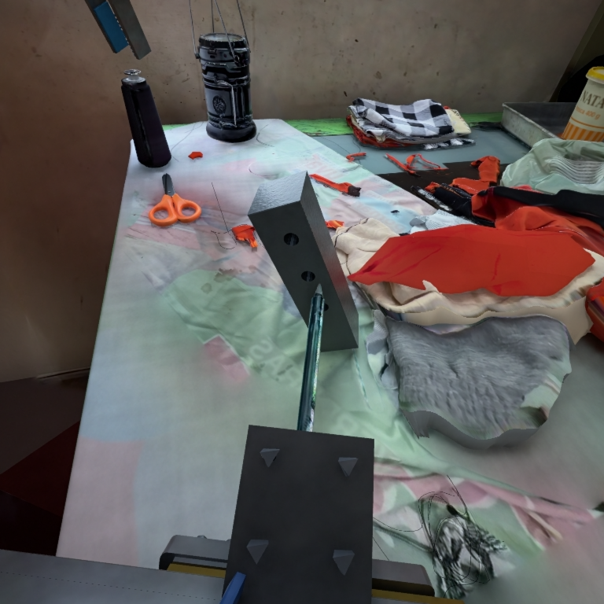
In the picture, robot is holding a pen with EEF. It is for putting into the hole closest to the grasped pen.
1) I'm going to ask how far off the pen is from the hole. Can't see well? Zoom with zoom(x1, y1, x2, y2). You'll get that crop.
zoom(270, 260, 370, 360)
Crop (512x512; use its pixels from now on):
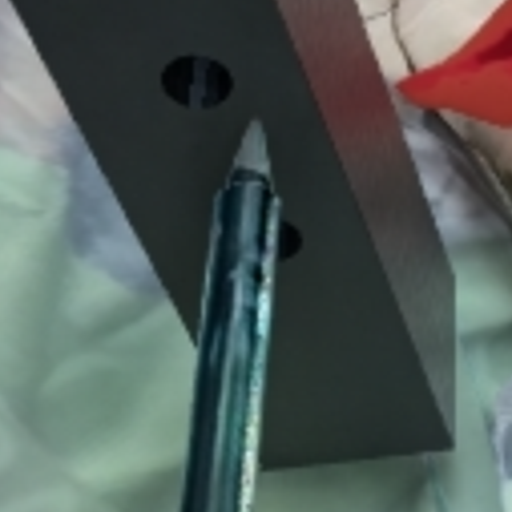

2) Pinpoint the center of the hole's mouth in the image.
(196, 82)

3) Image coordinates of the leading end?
(256, 114)

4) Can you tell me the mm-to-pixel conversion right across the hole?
7.2

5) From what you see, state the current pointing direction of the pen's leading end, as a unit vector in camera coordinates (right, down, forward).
[0.11, -0.81, 0.57]

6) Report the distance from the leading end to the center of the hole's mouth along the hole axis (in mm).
5.6 mm

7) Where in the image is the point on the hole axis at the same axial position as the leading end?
(192, 109)

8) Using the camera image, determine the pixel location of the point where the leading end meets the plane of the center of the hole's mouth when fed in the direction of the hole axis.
(259, 87)

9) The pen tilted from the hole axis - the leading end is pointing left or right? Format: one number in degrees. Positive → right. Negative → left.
-1

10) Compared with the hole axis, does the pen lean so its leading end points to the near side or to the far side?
near side

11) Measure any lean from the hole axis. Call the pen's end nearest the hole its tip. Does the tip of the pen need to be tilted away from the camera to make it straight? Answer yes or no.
yes
